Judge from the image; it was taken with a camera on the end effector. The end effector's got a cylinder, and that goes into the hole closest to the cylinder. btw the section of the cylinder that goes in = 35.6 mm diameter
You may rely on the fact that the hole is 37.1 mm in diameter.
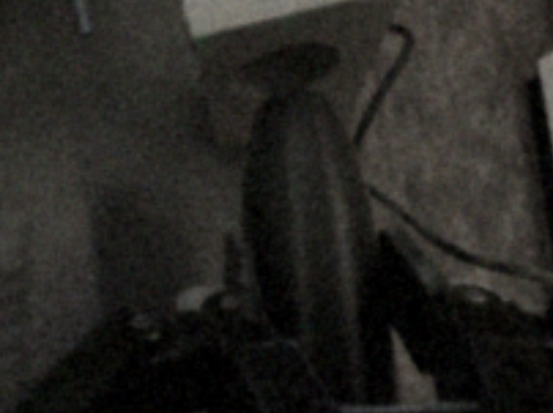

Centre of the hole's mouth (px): (285, 72)
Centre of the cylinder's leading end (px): (294, 105)
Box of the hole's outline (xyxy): [229, 43, 341, 98]
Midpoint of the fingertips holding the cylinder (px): (309, 262)
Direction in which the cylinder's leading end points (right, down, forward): [-0.04, -0.93, 0.36]
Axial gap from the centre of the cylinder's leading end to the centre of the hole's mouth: 12 mm
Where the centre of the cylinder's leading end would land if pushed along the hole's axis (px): (285, 72)
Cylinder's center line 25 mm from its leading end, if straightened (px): (316, 179)
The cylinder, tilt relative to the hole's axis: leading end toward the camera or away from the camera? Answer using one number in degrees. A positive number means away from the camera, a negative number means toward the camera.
6
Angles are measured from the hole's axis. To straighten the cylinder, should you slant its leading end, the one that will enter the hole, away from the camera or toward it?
toward
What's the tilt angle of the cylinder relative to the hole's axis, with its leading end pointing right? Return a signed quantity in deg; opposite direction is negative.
9
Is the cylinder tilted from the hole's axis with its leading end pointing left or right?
Right
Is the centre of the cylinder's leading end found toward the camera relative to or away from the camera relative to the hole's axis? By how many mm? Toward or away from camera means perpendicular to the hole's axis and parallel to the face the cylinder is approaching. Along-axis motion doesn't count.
Can't tell exactly from this view: somewhere between 7 mm toward and 3 mm away. I'd look again from closer, or from another side.
